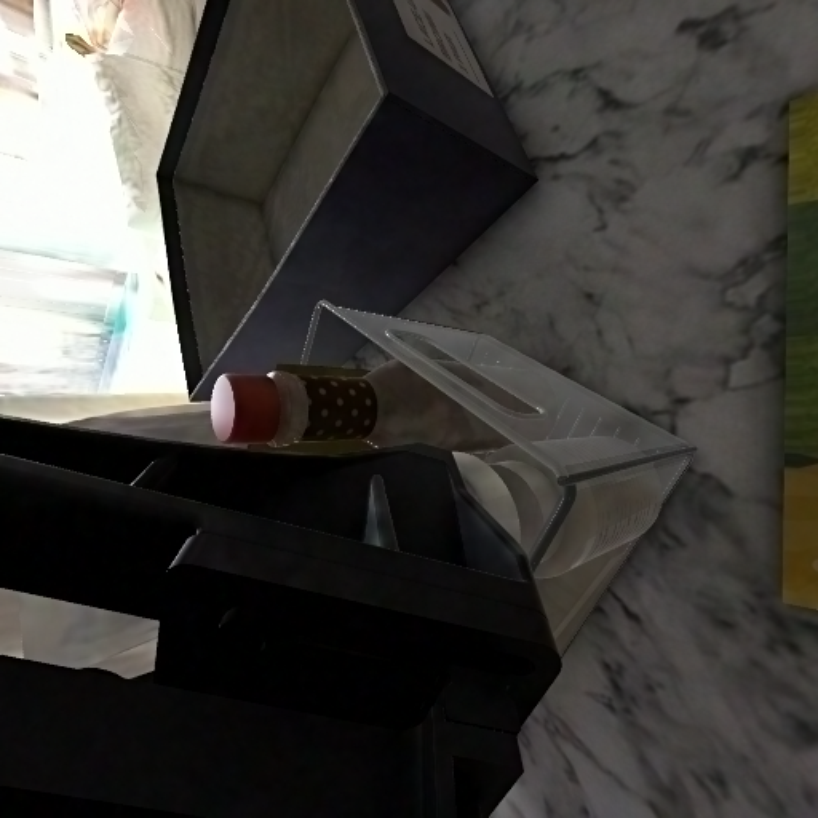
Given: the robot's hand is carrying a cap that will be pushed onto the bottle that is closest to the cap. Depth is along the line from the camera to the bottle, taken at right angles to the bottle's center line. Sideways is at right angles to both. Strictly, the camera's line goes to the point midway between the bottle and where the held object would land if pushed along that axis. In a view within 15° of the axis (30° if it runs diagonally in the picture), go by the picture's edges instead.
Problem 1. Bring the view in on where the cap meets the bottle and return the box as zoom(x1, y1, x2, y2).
zoom(360, 380, 600, 620)
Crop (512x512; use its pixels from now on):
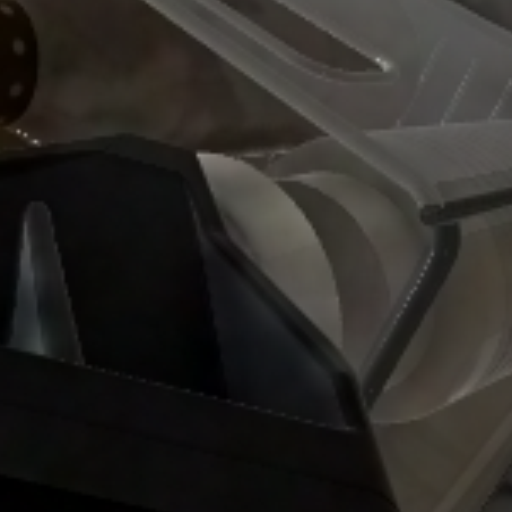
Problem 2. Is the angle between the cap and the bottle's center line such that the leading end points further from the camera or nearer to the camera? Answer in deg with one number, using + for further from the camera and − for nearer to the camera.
0
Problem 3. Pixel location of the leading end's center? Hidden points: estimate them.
(218, 294)
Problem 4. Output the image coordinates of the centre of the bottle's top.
(287, 294)
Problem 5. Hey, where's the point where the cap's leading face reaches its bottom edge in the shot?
(266, 441)
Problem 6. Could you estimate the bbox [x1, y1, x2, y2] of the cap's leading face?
[117, 153, 344, 440]
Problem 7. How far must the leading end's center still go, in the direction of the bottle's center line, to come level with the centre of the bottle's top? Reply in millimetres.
17.1 mm
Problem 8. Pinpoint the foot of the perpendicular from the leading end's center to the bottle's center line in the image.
(223, 312)
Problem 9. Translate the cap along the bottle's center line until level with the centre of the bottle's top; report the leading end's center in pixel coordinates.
(282, 277)
